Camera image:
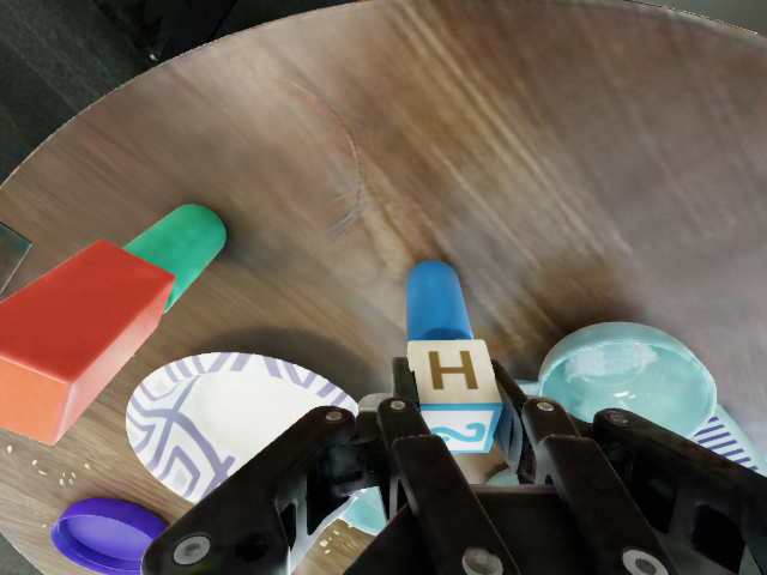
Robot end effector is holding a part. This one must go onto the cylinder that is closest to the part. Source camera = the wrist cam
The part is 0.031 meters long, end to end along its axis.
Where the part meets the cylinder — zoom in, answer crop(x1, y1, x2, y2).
crop(360, 290, 550, 480)
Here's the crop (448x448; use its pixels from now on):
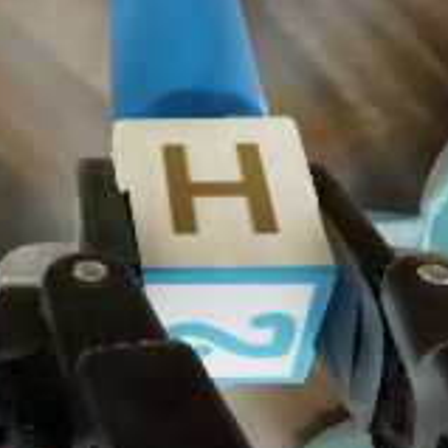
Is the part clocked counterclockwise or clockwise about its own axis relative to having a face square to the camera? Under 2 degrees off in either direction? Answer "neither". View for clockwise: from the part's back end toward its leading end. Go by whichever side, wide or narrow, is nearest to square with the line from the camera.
clockwise
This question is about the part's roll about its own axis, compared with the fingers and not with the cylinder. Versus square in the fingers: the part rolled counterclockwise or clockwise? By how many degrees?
counterclockwise, 2 degrees
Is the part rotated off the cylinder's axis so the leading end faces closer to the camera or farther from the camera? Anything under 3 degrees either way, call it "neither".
closer
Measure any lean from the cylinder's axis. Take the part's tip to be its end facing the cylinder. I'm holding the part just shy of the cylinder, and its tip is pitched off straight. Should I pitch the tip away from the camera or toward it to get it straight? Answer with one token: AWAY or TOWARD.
AWAY
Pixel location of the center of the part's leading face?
[195, 174]
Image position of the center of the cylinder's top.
[192, 152]
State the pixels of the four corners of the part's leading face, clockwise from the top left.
[110, 116], [294, 113], [271, 227], [106, 230]
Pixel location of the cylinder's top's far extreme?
[200, 212]
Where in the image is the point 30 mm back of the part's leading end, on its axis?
[221, 327]
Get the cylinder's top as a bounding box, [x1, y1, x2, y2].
[112, 86, 274, 212]
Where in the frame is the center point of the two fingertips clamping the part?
[196, 214]
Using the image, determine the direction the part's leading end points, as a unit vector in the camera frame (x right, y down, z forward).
[-0.02, -0.62, 0.79]
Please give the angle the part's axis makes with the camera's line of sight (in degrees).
49 degrees
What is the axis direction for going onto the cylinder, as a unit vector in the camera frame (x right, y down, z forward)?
[0.03, -0.51, 0.86]
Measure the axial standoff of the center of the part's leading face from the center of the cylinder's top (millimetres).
6.2 mm
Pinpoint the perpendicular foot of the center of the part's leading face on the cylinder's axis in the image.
[195, 175]
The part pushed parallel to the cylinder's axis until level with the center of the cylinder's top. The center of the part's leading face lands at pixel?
[192, 151]
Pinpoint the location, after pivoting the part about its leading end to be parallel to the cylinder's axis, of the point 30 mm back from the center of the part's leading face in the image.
[213, 310]
